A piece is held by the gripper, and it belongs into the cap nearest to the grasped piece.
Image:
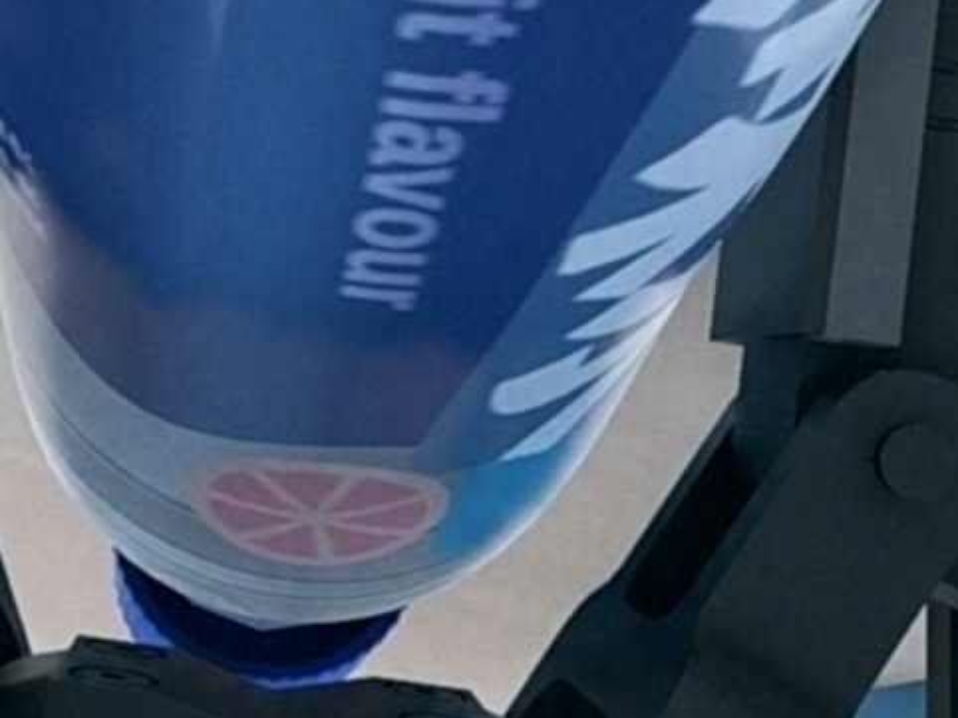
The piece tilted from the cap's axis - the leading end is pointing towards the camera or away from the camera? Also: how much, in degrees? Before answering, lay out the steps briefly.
Leading end at [274, 497]
50 mm back along its center line: [309, 322]
If it were straight, that would be at [337, 321]
The difference has a component of 9.9 px towards the camera
At about 8.37 px/mm, that's 9.9 / 8.37 = 1.2 mm
Its tail end leans asin(1.2 / 50) = 1° that way, so its leading end points away from the camera
Answer: away, 1°
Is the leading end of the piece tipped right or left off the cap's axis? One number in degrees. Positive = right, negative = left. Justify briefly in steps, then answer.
Leading end at [274, 497]
50 mm back along its center line: [309, 322]
If it were straight, that would be at [337, 321]
The difference has a component of 26.4 px left
At about 9.58 px/mm, that's 26.4 / 9.58 = 2.8 mm
Its tail end leans asin(2.8 / 50) = 3° that way, so its leading end points right
Answer: 3
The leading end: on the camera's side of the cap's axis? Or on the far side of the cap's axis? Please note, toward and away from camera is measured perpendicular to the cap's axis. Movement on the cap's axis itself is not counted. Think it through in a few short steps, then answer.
Leading end at [274, 497], cap at [269, 526]
Gap along the axis ≈ 2.8 mm
Pushed straight in, it lands at [271, 505]
Its miss has a component of 20.9 px away from the camera
Scale that way ≈ 7.1 px/mm
Offset = 20.9 / 7.1 = 2.9 mm
Answer: far side
